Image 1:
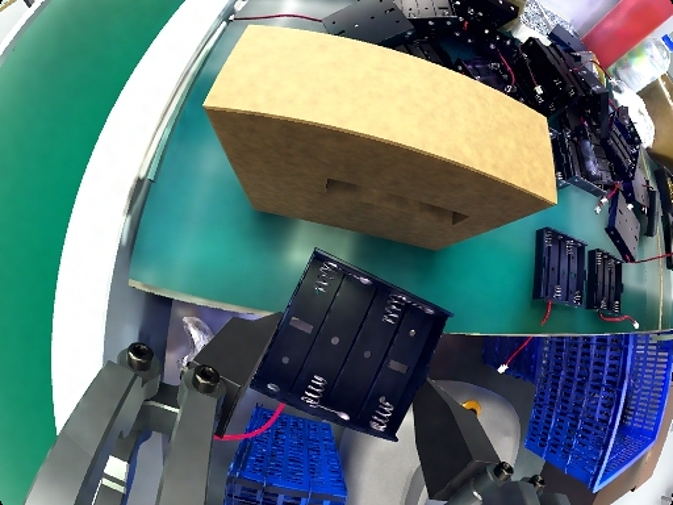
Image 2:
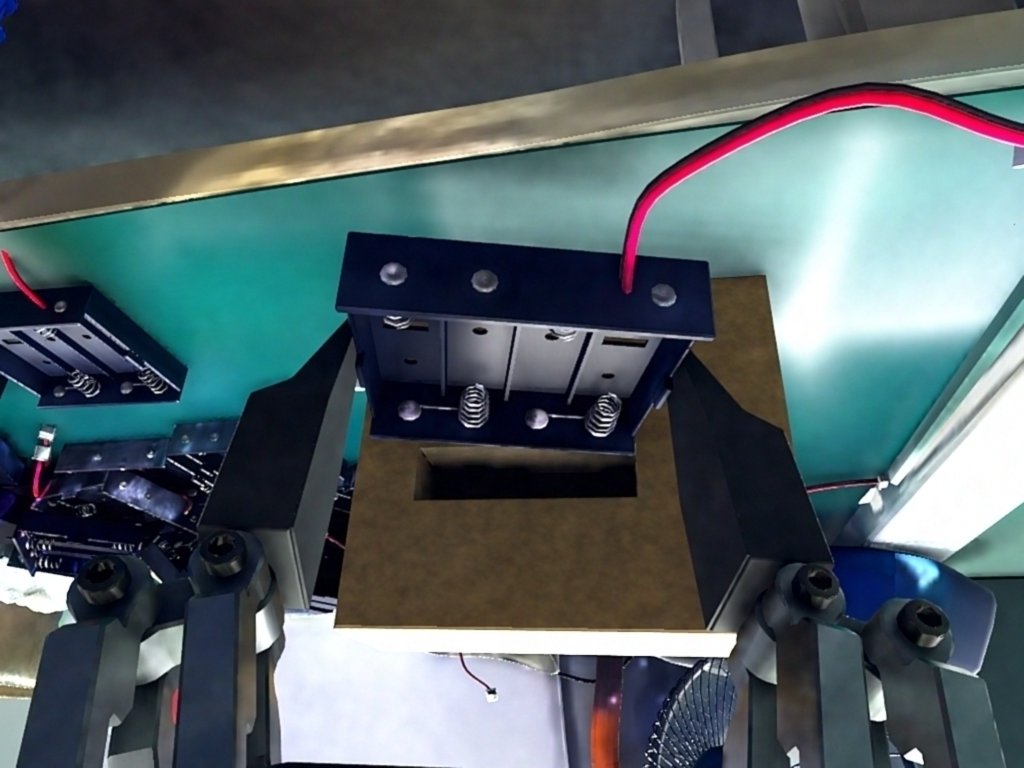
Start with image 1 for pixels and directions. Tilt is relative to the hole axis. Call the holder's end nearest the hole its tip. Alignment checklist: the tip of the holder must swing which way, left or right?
left
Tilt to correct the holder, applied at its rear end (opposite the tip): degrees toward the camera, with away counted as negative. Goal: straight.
-6°
